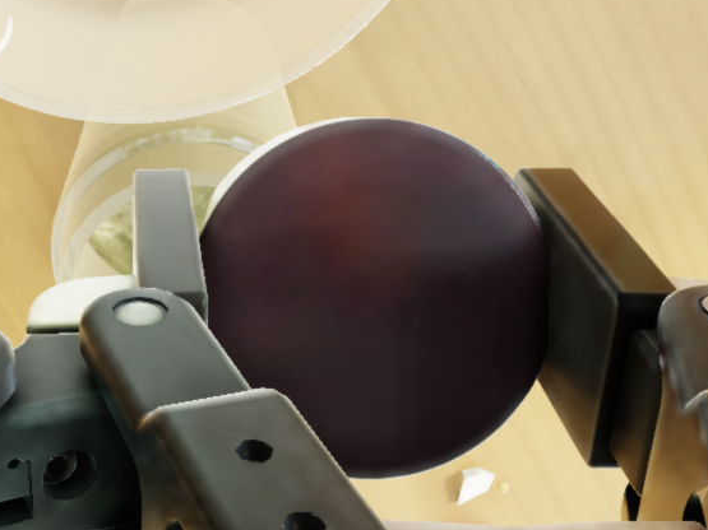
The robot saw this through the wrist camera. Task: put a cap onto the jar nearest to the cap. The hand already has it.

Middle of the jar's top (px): (192, 294)
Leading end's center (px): (353, 288)
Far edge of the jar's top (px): (217, 406)
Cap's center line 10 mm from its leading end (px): (369, 299)
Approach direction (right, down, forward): [0.05, -0.44, 0.90]
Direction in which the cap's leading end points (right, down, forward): [0.03, -0.07, 1.00]
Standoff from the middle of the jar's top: 12.1 mm
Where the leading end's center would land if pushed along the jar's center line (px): (340, 245)
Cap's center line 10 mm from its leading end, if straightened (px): (366, 328)
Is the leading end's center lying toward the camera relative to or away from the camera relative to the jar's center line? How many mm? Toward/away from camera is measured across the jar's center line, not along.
3.6 mm toward
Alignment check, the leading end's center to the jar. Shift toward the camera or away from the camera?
Away
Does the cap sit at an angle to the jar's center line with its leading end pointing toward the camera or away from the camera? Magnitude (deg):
21 degrees away
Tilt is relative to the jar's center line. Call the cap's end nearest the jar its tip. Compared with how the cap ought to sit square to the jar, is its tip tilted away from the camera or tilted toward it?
Away from the camera
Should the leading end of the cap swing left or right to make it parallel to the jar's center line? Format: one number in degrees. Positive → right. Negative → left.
5
